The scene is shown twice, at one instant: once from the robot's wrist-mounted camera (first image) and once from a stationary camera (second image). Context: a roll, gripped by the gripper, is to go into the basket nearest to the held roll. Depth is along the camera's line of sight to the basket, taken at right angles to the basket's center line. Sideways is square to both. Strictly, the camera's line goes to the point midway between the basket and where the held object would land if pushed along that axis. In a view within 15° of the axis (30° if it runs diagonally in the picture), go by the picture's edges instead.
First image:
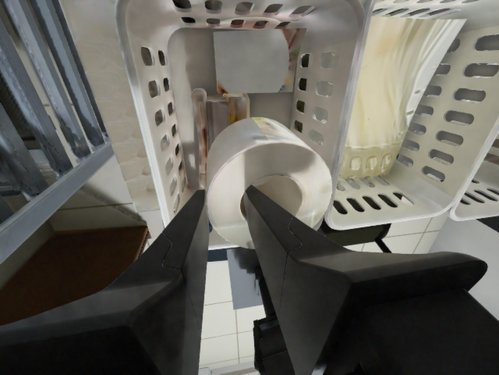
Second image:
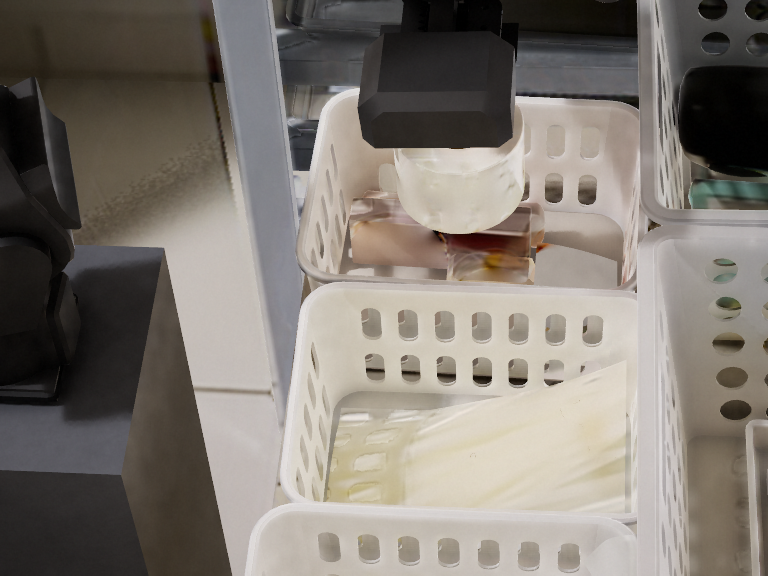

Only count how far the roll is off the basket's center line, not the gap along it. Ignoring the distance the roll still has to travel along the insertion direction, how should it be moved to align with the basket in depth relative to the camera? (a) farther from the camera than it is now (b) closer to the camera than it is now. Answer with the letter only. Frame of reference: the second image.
a
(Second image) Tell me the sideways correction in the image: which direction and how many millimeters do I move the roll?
Right, 7.6 mm
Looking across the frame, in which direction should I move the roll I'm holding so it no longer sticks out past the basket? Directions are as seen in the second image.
To the right.
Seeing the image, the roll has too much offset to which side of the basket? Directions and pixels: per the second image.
The left
